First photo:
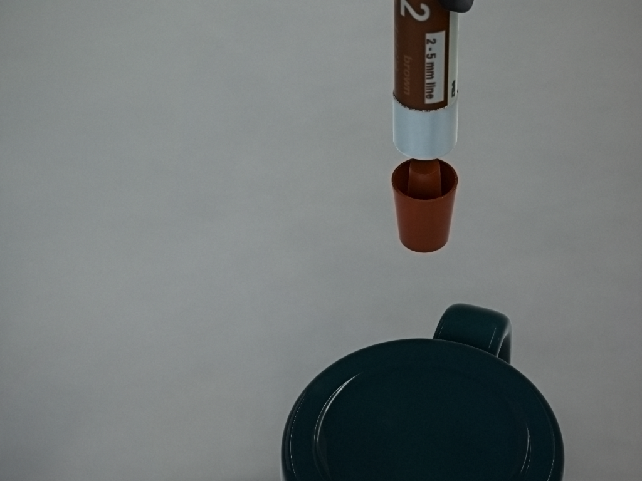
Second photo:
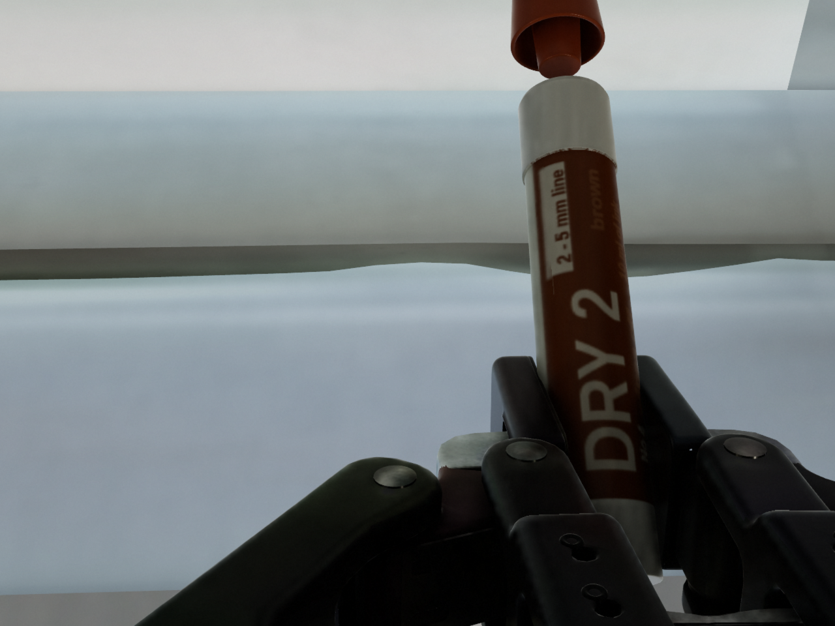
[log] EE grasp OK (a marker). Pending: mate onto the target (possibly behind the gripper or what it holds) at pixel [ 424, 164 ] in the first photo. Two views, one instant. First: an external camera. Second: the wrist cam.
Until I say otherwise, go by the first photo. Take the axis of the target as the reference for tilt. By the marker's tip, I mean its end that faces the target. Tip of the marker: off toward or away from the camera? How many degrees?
Toward, 4.5°
